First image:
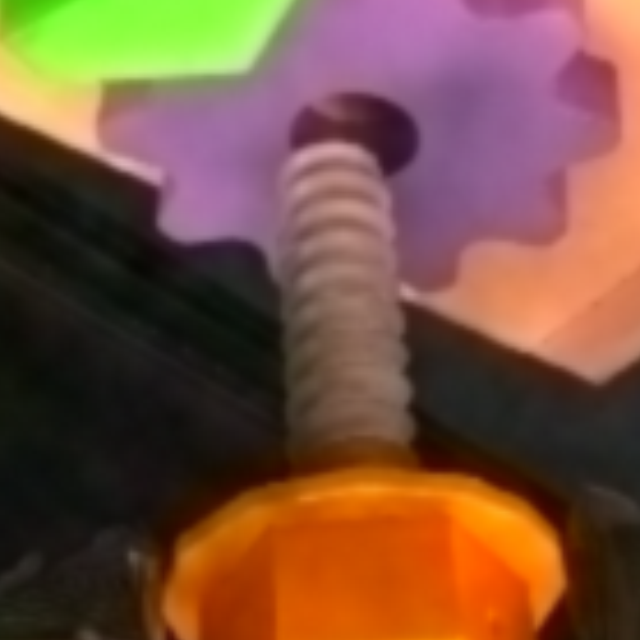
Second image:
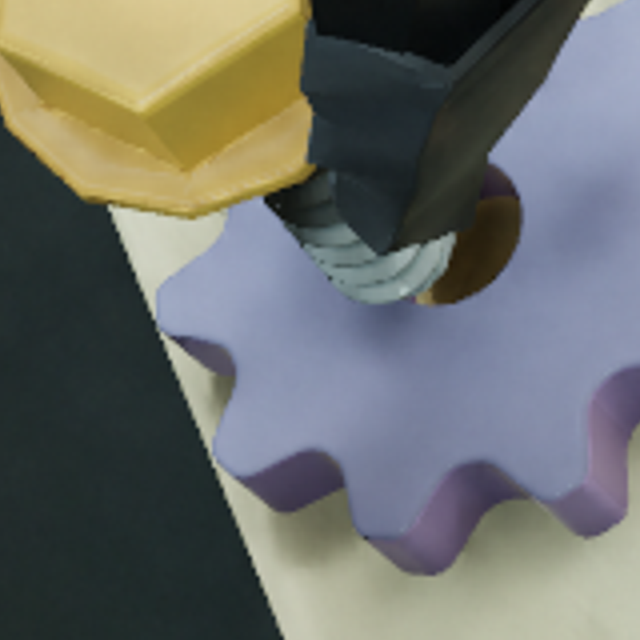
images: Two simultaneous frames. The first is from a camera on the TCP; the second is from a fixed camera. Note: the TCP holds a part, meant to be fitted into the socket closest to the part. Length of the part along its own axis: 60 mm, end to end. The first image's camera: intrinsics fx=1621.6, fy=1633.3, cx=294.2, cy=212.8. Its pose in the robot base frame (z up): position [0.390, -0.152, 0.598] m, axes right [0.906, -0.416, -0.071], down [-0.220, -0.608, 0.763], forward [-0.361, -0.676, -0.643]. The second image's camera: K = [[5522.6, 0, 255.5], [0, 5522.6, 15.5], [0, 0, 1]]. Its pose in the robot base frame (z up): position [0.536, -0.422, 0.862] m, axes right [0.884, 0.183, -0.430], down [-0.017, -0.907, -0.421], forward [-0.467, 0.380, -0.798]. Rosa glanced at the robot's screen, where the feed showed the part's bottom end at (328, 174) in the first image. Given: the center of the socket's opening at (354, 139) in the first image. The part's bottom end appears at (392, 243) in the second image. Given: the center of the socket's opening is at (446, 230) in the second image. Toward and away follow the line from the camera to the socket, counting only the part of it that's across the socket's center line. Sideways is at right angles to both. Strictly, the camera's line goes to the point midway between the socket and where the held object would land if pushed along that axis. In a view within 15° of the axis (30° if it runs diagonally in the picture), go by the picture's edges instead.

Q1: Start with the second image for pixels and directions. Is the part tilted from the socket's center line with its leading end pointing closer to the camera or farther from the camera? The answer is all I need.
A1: Farther
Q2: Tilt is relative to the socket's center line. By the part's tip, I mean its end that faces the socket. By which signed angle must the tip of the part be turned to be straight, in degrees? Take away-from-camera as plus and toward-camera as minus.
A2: -6°
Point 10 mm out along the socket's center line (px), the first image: (349, 214)
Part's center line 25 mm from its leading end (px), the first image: (342, 368)
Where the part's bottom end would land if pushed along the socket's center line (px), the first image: (329, 160)
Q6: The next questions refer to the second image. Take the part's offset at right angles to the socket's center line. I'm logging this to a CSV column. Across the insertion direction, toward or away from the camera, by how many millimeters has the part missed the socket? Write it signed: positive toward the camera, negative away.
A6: -1.7
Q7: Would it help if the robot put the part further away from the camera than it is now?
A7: No
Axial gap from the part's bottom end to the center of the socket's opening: 2.0 mm
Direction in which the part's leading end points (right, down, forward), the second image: [0.32, 0.42, 0.85]
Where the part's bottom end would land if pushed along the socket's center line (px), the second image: (401, 252)
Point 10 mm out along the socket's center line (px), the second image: (396, 181)
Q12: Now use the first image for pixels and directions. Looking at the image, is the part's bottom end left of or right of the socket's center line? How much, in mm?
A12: 2.5 mm left
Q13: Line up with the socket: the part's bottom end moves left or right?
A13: Right
